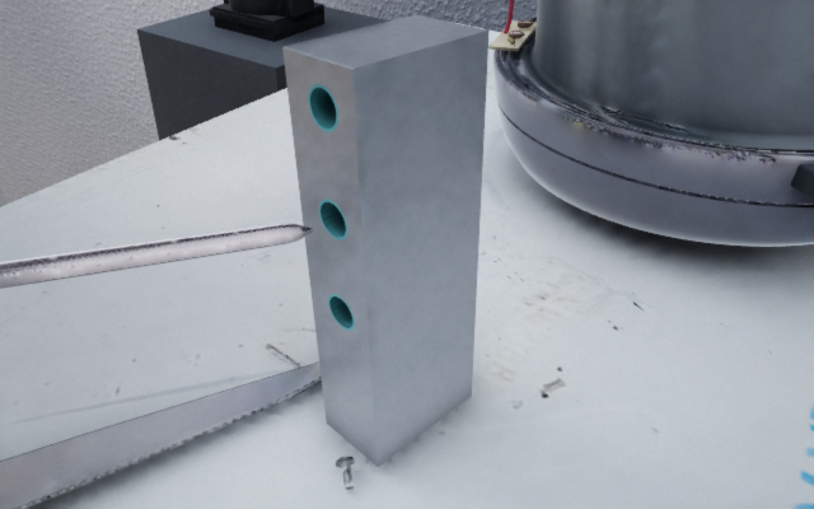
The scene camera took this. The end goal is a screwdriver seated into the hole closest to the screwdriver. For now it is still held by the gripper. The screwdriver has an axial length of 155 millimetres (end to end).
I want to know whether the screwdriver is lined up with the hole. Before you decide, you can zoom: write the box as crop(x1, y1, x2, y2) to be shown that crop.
crop(190, 140, 410, 360)
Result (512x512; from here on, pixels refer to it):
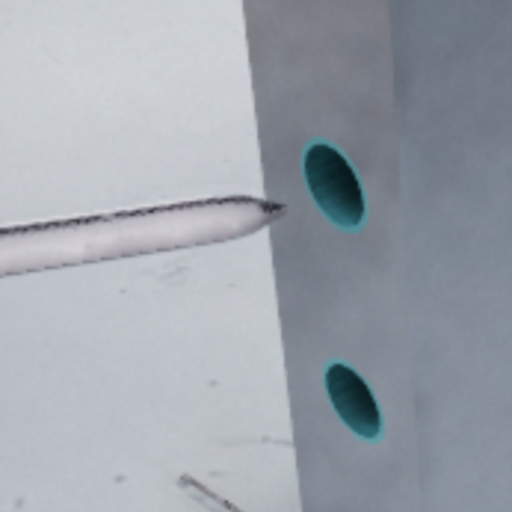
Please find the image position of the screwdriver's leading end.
(284, 209)
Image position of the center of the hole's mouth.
(333, 186)
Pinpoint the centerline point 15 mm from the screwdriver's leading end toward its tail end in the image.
(130, 230)
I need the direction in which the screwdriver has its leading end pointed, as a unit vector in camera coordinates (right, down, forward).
[0.79, -0.14, 0.60]
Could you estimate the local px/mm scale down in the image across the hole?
10.6
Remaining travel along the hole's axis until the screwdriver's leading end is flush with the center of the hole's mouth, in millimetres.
7 mm
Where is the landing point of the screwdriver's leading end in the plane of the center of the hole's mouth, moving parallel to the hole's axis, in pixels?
(345, 182)
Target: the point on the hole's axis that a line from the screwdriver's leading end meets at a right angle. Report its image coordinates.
(273, 213)
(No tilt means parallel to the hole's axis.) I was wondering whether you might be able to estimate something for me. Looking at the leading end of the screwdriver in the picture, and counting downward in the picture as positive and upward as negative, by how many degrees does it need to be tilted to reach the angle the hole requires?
-14.3°
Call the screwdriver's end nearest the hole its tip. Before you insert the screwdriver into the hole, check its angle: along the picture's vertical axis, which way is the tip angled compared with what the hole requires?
Down
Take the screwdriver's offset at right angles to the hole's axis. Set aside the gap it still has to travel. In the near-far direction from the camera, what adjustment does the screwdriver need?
Move it farther from the camera.
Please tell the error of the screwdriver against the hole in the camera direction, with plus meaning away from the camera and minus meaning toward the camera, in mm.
-2 mm
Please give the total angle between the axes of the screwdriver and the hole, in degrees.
14.3
